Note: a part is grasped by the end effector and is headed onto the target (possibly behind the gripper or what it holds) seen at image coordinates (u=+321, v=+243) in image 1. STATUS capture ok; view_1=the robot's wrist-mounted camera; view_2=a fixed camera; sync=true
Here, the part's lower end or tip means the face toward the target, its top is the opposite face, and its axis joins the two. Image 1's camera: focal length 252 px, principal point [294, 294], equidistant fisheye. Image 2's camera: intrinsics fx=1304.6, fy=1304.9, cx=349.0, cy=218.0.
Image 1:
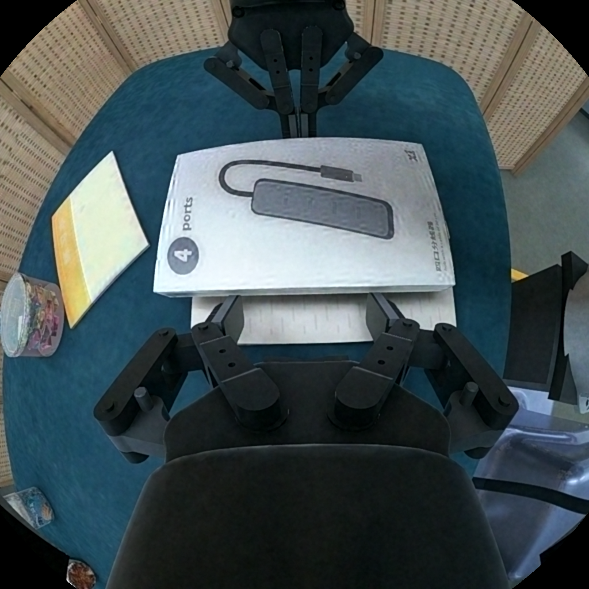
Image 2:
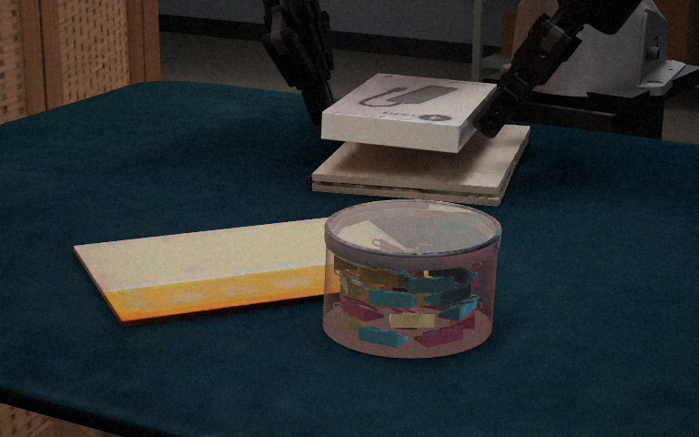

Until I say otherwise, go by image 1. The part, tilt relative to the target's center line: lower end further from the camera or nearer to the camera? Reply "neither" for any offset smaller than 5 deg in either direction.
neither

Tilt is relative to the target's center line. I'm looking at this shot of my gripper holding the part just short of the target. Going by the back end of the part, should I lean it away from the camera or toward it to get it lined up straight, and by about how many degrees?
Away from the camera, 2°

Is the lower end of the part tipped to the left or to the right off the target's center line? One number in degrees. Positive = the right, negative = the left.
-2

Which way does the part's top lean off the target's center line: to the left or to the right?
Right

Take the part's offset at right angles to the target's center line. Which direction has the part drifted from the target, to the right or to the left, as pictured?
It has drifted to the left.

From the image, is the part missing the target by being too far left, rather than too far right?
Yes

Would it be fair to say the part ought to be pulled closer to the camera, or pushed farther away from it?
pulled
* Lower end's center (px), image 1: [304, 215]
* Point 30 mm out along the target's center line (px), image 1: [322, 226]
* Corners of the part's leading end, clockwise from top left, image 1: [188, 169], [418, 161], [445, 291], [169, 297]
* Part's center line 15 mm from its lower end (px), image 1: [304, 205]
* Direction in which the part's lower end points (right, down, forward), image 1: [0.06, 0.16, 0.98]
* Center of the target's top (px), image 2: [429, 147]
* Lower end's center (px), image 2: [414, 121]
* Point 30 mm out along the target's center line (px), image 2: [430, 113]
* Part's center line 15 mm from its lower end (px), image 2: [415, 104]
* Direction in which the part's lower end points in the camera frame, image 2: [-0.05, 0.96, 0.29]
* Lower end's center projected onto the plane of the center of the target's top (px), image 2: [413, 150]
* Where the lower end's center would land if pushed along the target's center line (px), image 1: [306, 231]
